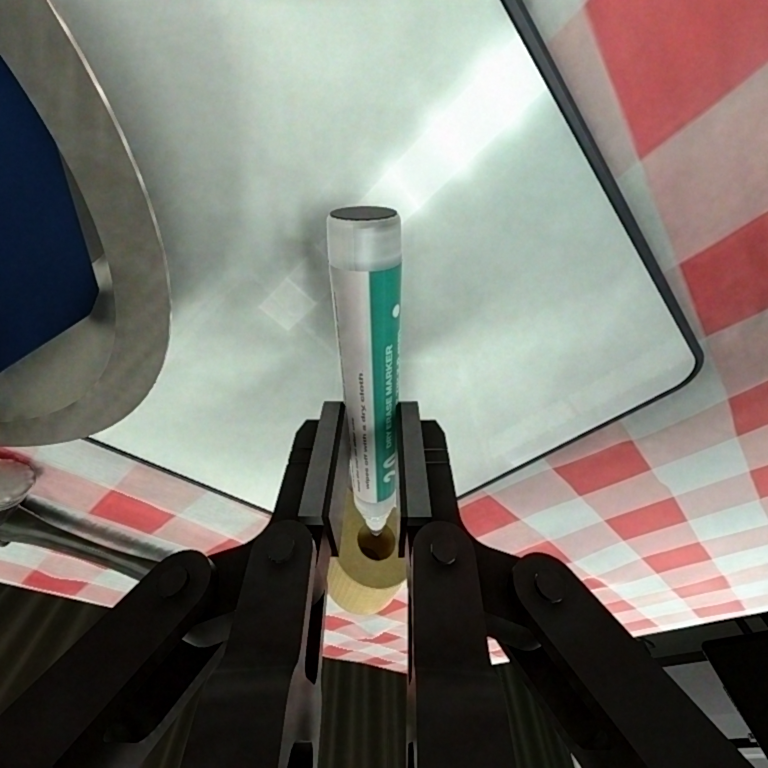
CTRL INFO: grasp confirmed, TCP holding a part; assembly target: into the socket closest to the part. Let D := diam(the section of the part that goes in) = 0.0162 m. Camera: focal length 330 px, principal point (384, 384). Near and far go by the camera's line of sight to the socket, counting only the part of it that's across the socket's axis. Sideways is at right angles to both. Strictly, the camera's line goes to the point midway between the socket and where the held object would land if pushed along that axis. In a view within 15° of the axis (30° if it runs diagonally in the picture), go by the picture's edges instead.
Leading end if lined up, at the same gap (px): (382, 528)
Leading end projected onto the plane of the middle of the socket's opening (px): (371, 545)
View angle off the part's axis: 28°
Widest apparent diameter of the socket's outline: 41 px
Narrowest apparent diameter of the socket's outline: 37 px
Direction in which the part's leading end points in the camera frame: [0.01, 0.80, 0.61]
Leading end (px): (376, 533)

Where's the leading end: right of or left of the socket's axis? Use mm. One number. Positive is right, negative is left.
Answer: -1

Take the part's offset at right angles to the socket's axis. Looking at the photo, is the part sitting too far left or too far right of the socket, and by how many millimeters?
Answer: Too far left, 1 mm

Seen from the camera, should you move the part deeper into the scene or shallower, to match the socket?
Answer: Deeper

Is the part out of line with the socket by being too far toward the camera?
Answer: Yes
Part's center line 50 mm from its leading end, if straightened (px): (408, 465)
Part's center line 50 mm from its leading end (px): (373, 458)

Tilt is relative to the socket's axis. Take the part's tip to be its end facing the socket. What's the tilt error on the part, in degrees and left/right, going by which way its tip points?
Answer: 14° right

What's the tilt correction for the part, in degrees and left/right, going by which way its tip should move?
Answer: 14° left
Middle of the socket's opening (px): (376, 540)
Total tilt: 14°
